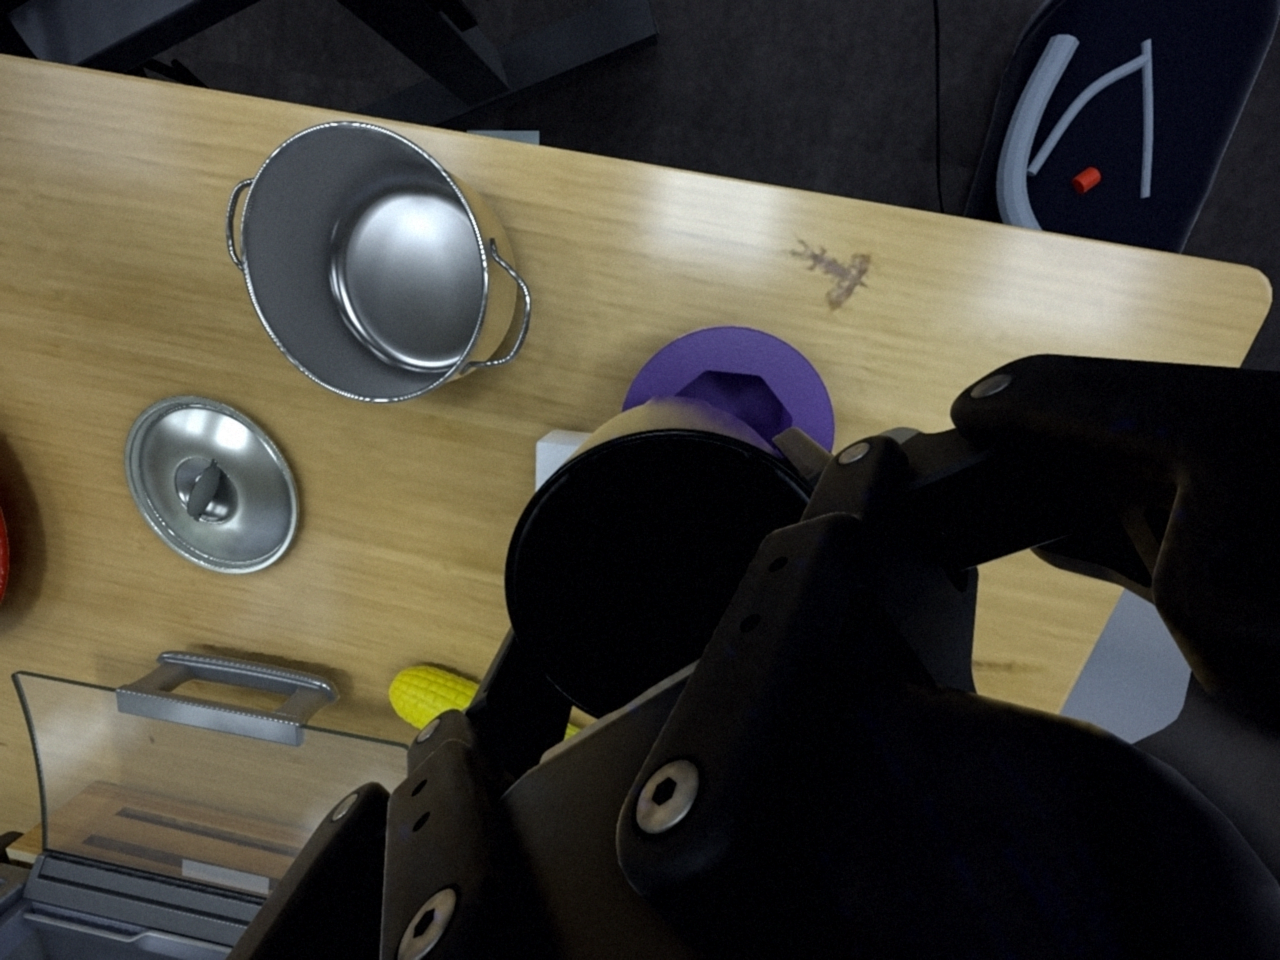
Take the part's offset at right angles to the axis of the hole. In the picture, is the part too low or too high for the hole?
It's too low in the picture.
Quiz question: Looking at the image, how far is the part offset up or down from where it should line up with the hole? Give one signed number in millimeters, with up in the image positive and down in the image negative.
-3 mm
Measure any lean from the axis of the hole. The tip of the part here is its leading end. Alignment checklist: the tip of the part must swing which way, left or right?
right
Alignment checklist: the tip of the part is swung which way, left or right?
left
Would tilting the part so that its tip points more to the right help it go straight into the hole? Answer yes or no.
yes
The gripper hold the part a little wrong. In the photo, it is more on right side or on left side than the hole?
Left side
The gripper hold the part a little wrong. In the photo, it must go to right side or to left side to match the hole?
Right side
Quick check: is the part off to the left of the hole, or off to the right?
It's off to the left.
